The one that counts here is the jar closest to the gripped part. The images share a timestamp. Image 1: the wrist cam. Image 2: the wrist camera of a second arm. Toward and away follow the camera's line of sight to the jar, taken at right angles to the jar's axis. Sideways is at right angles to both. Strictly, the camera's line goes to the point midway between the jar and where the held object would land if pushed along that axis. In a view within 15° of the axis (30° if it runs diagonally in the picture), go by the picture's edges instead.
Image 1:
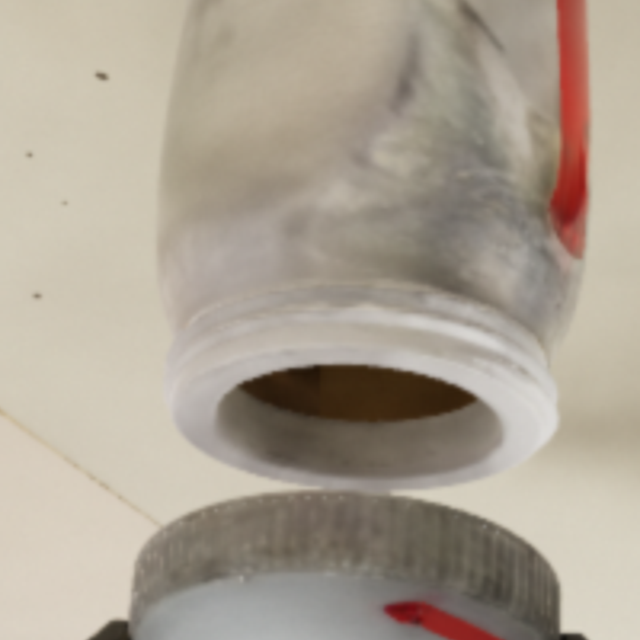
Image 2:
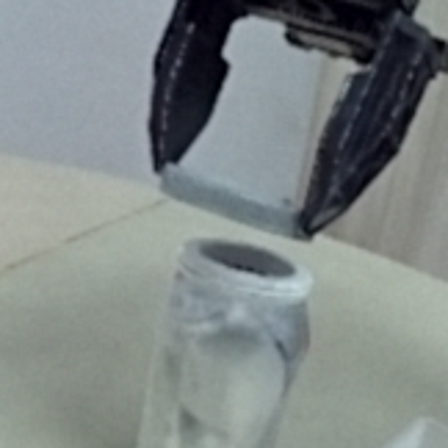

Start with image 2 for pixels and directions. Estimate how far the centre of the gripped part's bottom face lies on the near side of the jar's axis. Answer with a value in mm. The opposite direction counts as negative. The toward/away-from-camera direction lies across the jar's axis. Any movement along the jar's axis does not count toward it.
+9.6
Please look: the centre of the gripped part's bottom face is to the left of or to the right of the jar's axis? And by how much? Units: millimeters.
6.1 mm left
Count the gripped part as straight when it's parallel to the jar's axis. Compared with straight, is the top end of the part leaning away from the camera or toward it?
Away
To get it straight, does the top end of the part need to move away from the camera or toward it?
Toward
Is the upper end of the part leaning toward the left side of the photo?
No
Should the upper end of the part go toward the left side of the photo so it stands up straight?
Yes
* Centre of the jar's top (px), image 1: (355, 431)
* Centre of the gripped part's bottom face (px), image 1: (344, 591)
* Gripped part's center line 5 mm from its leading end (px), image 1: (342, 629)
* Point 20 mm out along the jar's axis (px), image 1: (343, 598)
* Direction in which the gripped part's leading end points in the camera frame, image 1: [0.08, -0.89, 0.45]
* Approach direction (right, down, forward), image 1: [0.08, -0.96, 0.28]
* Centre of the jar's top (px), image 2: (247, 257)
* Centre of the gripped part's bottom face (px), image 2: (236, 214)
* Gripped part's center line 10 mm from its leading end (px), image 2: (244, 186)
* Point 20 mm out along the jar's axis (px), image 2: (258, 202)
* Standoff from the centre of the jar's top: 16.2 mm
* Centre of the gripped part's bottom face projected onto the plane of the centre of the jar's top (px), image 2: (227, 260)
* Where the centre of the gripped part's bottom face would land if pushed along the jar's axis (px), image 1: (353, 465)
